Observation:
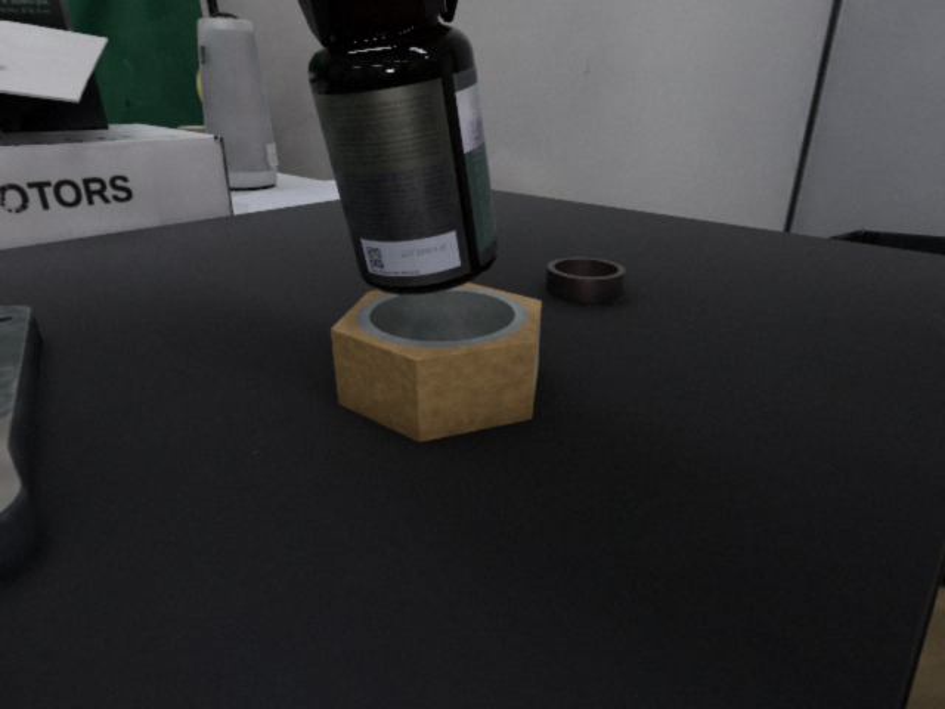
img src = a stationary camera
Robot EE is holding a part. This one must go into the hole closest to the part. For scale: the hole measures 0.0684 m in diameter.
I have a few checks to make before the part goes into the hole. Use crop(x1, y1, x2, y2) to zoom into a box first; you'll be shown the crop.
crop(50, 0, 640, 590)
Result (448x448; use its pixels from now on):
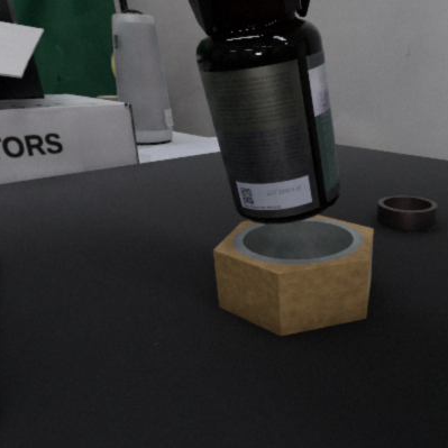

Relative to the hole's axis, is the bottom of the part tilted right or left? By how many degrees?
9 degrees right

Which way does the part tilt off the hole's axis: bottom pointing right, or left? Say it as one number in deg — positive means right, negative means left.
+9

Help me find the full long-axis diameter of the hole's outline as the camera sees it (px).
110

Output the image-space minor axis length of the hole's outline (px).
39

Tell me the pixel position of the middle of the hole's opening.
(298, 237)

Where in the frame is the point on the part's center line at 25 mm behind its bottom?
(281, 163)

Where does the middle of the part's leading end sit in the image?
(289, 202)

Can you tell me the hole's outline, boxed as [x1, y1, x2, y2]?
[242, 220, 353, 259]

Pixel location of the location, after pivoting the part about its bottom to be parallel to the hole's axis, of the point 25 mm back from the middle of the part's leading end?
(288, 160)

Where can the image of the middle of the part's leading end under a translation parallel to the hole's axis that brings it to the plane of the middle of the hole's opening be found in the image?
(290, 237)

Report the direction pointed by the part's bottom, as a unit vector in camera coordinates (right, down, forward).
[0.14, 0.83, 0.54]

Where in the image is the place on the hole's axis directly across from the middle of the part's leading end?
(297, 203)

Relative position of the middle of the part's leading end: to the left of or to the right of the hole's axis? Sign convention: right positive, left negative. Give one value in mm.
-4.9

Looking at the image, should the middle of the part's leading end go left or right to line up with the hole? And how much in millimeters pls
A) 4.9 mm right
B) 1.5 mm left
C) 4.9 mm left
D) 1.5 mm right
A

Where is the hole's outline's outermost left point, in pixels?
(243, 239)

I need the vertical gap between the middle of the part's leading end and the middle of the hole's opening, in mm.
22.2

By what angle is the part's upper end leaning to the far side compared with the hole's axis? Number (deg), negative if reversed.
-8

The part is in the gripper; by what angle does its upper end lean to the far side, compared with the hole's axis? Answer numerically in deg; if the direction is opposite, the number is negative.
-8

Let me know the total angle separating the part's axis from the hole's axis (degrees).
12
